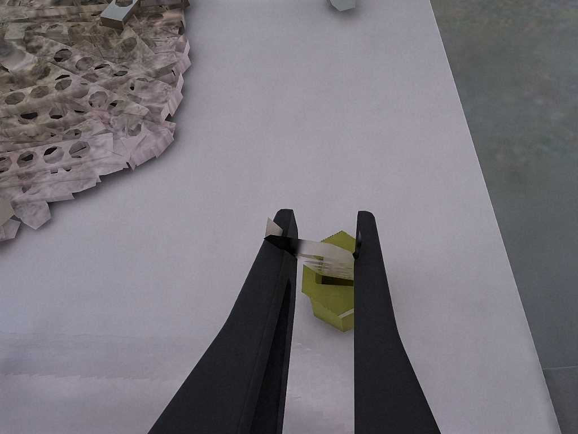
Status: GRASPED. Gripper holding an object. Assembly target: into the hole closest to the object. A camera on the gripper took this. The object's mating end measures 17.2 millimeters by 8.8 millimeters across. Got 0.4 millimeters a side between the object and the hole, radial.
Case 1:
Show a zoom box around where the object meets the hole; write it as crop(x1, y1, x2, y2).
crop(290, 220, 390, 320)
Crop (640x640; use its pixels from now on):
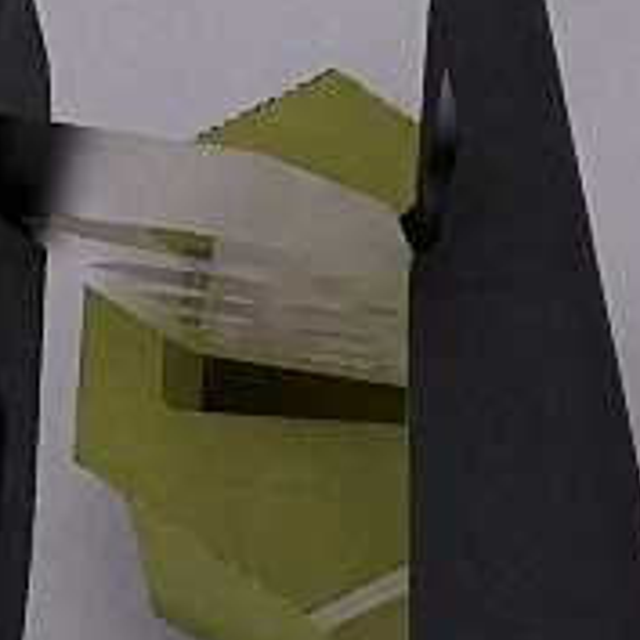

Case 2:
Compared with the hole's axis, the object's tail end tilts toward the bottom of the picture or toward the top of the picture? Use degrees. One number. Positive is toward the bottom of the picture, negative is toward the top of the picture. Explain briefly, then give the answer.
Leading end at (346, 306)
50 mm back along its center line: (288, 191)
If it were straight, that would be at (298, 179)
The difference has a component of 11.1 px toward the bottom of the picture
At about 23.0 px/mm, that's 11.1 / 23.0 = 0.5 mm
Its tail end leans asin(0.5 / 50) = 1° that way, so its leading end points toward the top of the picture
Final answer: 1

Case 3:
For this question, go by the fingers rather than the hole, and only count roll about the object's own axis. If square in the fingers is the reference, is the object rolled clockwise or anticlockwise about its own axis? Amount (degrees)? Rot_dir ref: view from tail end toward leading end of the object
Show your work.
Across its leading end, its midline runs from (195, 282) to (499, 330)
Square in the fingers, that would run from (194, 298) to (501, 313)
So it's rolled about 6° clockwise
Final answer: clockwise, 6°

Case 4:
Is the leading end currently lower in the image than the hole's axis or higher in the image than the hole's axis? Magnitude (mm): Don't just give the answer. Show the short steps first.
Leading end at (346, 306), hole at (318, 336)
Gap along the axis ≈ 8.4 mm
Pushed straight in, it lands at (352, 321)
Its miss has a component of 14.8 px toward the top of the picture
Scale that way ≈ 17.23 px/mm
Offset = 14.8 / 17.23 = 0.9 mm
Final answer: higher, 0.9 mm

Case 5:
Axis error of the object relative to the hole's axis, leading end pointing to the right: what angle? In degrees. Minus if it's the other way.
1

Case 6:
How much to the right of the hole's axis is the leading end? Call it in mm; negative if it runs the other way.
2.0

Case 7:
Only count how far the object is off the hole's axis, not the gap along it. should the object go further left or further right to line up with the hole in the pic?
further left

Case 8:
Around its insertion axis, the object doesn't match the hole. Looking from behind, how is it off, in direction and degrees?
Clockwise by 6°

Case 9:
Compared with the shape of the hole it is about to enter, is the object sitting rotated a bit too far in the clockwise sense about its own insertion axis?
Yes
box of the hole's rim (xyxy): [158, 246, 477, 429]
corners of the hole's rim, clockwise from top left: (169, 246), (477, 264), (469, 429), (158, 409)
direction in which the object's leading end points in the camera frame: [0.14, 0.18, 0.97]
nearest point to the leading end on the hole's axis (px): (310, 321)
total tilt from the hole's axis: 1°
